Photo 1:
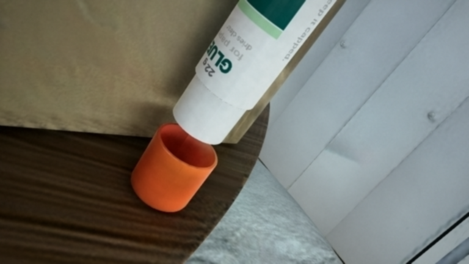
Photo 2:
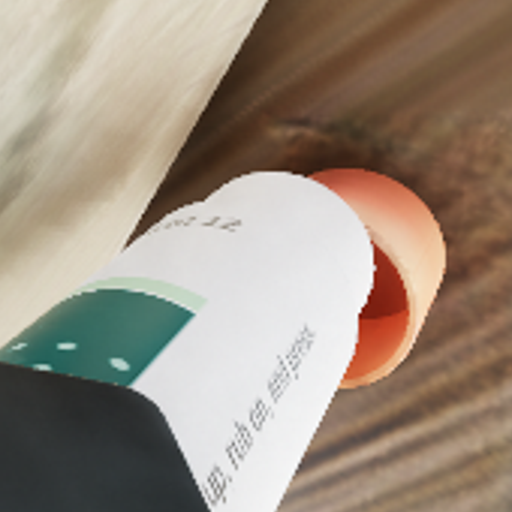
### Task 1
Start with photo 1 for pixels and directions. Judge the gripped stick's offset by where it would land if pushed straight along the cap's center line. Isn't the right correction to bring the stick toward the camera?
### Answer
Yes
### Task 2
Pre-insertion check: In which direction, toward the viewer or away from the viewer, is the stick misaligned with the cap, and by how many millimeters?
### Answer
Away from the viewer, 8.2 mm
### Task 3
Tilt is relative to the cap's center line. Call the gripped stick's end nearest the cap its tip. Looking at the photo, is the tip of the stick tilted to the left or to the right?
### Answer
To the left.
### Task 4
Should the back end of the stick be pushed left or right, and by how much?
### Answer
Left, 1.6°
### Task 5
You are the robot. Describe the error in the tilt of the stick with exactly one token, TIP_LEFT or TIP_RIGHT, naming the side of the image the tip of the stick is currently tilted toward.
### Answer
TIP_LEFT
